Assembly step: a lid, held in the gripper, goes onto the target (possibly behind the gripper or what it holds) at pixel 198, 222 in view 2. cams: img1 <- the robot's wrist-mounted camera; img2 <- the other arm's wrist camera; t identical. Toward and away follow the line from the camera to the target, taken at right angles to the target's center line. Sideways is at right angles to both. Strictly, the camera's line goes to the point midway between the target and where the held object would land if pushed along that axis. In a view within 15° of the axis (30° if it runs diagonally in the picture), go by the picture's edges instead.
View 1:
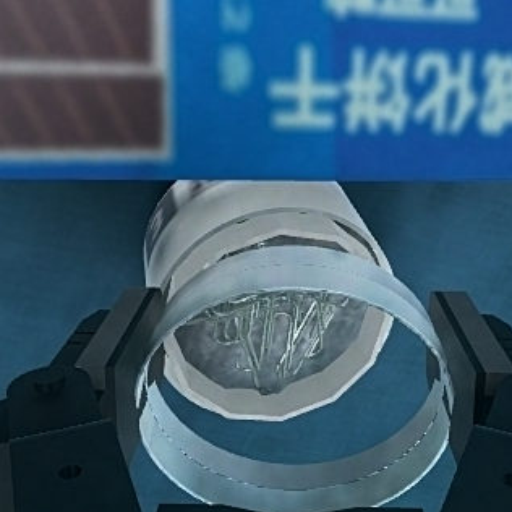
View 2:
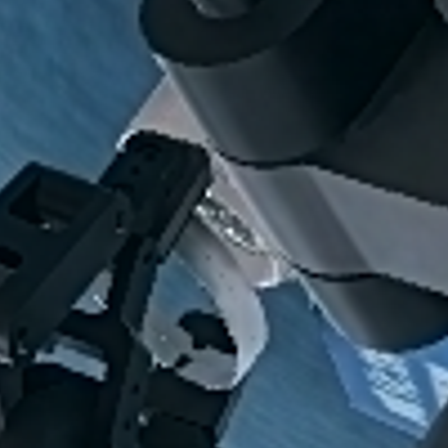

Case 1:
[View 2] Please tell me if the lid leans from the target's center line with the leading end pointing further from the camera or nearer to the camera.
Further
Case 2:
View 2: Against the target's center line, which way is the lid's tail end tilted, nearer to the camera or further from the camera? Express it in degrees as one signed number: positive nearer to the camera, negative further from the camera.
9
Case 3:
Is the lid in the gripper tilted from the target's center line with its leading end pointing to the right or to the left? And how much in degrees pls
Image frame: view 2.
Right, 11°
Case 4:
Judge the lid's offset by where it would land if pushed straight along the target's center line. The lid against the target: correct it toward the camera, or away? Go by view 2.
away
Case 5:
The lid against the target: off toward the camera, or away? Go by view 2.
toward the camera
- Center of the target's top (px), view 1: (281, 330)
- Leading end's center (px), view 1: (294, 364)
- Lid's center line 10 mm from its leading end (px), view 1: (293, 403)
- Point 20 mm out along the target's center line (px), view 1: (303, 392)
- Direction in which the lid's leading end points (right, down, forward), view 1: [0.02, -0.45, 0.89]
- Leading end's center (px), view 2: (178, 266)
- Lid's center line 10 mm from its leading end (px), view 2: (156, 287)
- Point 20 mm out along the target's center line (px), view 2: (162, 277)
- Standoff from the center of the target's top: 14.8 mm
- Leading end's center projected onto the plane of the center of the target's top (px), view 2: (205, 224)
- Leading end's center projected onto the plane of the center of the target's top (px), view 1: (278, 320)
